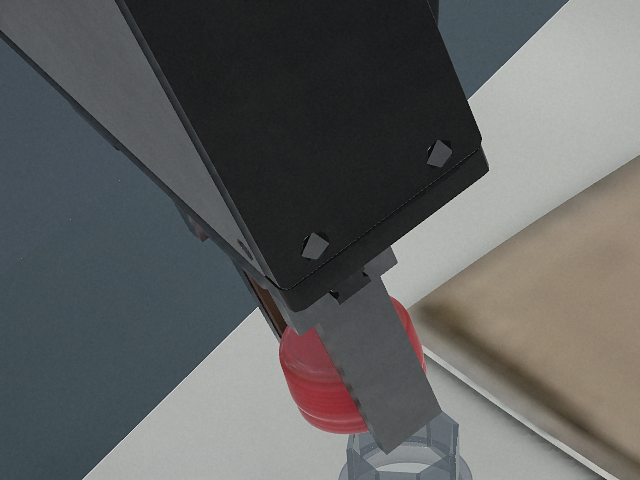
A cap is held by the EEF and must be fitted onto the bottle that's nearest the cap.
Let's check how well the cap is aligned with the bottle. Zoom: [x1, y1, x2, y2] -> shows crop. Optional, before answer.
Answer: [230, 180, 530, 480]
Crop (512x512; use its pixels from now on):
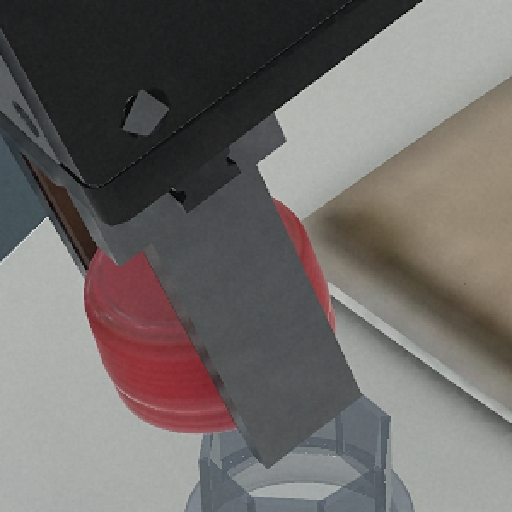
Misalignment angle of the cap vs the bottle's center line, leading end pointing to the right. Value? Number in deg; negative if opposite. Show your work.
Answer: Leading end at (224, 349)
10 mm back along its center line: (205, 298)
If it were straight, that would be at (221, 295)
The difference has a component of 15.7 px to the left
At about 7.39 px/mm, that's 15.7 / 7.39 = 2.1 mm
Its tail end leans asin(2.1 / 10) = 12° that way, so its leading end points to the right
So: 12
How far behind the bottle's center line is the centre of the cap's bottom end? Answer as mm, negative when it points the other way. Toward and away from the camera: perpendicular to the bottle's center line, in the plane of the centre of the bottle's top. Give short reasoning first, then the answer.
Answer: Leading end at (224, 349), bottle at (294, 439)
Gap along the axis ≈ 6.1 mm
Pushed straight on, it lands at (226, 381)
Its miss has a component of 61.1 px away from the viewer
Scale that way ≈ 5.12 px/mm
Offset = 61.1 / 5.12 = 11.9 mm
So: 11.9
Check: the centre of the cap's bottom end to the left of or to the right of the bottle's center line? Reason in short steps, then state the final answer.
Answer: Leading end at (224, 349), bottle at (294, 439)
Gap along the axis ≈ 6.1 mm
Pushed straight on, it lands at (226, 381)
Its miss has a component of 64.8 px to the left
Scale that way ≈ 7.3 px/mm
Offset = 64.8 / 7.3 = 8.9 mm
So: left
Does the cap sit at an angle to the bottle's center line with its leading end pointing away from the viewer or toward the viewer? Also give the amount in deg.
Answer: 2° away
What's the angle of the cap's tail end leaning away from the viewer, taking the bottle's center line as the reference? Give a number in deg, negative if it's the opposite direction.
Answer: -2
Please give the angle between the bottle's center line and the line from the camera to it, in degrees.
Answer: 45
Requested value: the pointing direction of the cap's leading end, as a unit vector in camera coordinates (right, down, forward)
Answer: [0.27, 0.73, 0.62]
